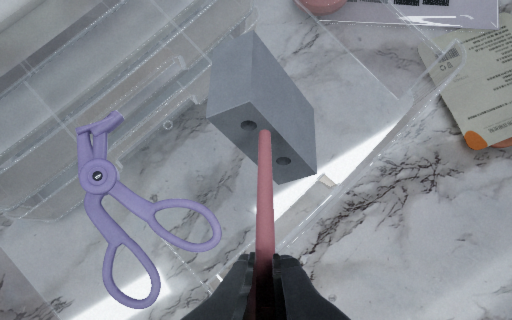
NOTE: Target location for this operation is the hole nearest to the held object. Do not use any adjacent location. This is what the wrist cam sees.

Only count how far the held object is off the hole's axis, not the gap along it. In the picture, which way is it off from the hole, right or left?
right
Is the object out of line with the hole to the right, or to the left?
right
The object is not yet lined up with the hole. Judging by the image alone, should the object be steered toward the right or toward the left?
Toward the left
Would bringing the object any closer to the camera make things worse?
Yes
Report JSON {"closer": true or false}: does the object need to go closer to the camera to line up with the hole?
{"closer": false}
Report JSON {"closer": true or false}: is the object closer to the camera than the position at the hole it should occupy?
{"closer": true}
